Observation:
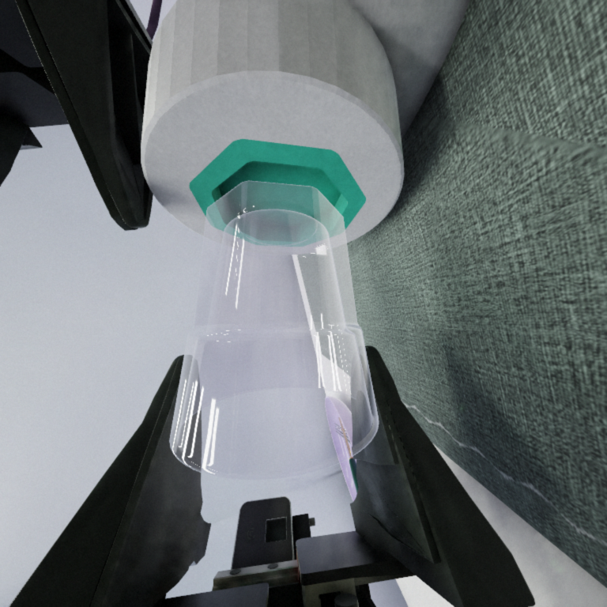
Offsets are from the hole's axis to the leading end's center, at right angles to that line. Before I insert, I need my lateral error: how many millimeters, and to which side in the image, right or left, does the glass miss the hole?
2.3 mm, left
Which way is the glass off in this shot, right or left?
It's off to the left.
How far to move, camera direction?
8.0 mm away from the camera.
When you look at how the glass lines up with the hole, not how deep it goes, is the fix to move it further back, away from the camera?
Yes
